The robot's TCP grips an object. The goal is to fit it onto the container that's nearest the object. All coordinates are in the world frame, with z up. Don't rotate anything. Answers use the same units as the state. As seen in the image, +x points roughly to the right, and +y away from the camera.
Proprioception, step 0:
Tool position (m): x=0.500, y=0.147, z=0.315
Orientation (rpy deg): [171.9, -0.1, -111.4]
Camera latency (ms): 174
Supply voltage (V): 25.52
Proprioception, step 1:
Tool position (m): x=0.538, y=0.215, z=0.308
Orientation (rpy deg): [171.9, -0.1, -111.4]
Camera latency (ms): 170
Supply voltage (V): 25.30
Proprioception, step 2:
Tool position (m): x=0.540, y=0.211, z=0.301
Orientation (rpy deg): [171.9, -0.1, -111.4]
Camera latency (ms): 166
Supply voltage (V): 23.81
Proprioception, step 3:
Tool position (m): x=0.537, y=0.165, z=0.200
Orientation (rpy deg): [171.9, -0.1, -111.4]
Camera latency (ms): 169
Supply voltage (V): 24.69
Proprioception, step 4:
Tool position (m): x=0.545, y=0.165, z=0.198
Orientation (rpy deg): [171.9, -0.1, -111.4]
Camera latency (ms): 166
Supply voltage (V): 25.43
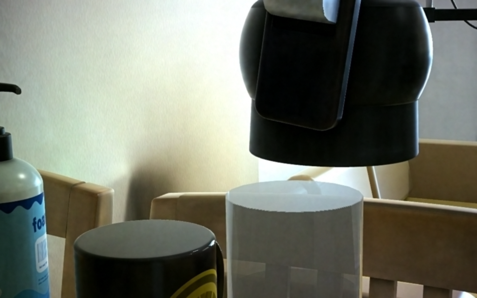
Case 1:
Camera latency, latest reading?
166 ms
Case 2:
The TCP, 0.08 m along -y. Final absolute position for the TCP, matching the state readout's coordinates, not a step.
x=0.545, y=0.085, z=0.198
